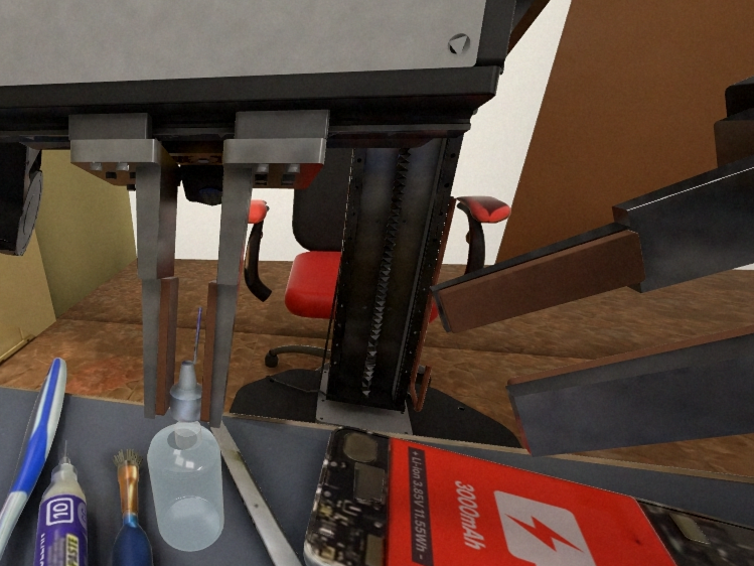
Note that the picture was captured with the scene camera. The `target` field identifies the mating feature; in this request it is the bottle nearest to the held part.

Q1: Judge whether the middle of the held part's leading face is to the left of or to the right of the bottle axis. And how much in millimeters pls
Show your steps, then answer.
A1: Bottom at [187, 411], bottle at [187, 427]
Gap along the axis ≈ 3.4 mm
Pushed straight on, it lands at [188, 419]
Its miss has a component of 1.3 px to the right
Scale that way ≈ 2.76 px/mm
Offset = 1.3 / 2.76 = 0.5 mm
Final answer: right, 0.5 mm

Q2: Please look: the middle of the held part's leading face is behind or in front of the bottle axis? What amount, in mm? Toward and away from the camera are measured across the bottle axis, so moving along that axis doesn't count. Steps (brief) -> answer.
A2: Bottom at [187, 411], bottle at [187, 427]
Gap along the axis ≈ 3.4 mm
Pushed straight on, it lands at [188, 419]
Its miss has a component of 7.8 px away from the viewer
Scale that way ≈ 1.85 px/mm
Offset = 7.8 / 1.85 = 4.2 mm
Final answer: behind, 4.2 mm

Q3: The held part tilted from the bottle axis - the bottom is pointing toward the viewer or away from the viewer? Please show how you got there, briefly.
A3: If it were straight, the held part would be seen about 51° from end-on
It's seen about 56° from end-on
Its upper end leans 56 - 51 = 5° away from the viewer, so its bottom points toward the viewer
Final answer: toward

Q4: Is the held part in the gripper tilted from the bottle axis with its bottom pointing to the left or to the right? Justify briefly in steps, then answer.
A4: Bottom at [187, 411]
30 mm back along its center line: [187, 335]
If it were straight, that would be at [181, 339]
The difference has a component of 5.8 px to the right
At about 3.0 px/mm, that's 5.8 / 3.0 = 1.9 mm
Its upper end leans asin(1.9 / 30) = 4° that way, so its bottom points to the left
Final answer: left
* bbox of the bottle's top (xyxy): [174, 418, 201, 436]
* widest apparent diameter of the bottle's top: 27 px
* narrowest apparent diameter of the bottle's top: 18 px
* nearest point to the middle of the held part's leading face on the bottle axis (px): [187, 419]
